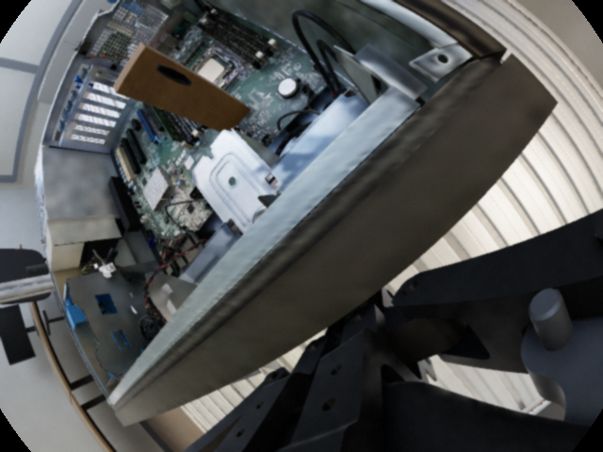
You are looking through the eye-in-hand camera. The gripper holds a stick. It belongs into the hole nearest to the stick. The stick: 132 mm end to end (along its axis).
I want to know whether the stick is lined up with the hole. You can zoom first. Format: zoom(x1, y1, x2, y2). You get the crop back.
zoom(140, 10, 350, 220)
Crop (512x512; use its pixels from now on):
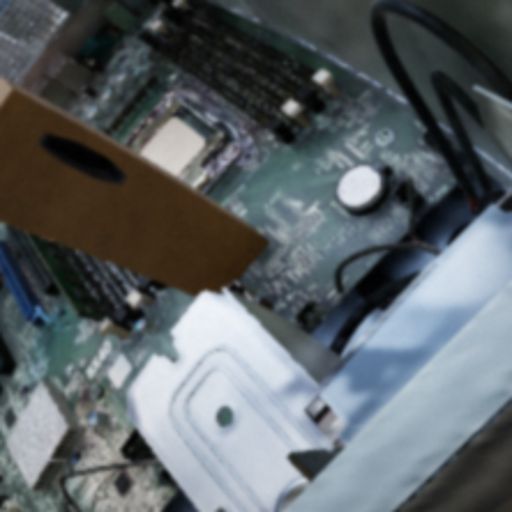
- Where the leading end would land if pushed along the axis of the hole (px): [76, 168]
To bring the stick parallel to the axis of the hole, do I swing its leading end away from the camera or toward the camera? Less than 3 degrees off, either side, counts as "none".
Away
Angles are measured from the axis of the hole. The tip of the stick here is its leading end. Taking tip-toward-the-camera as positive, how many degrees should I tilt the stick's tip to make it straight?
-7 degrees
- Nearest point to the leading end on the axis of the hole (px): [332, 438]
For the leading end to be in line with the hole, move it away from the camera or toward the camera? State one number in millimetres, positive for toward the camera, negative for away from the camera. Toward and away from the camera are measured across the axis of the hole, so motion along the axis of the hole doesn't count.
0
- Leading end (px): [319, 451]
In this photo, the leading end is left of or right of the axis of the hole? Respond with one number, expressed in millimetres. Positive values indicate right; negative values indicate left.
-4
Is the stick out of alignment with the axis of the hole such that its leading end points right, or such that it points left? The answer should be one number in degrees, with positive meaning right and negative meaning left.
-3
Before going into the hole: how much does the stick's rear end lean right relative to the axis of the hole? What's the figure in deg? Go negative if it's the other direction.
3
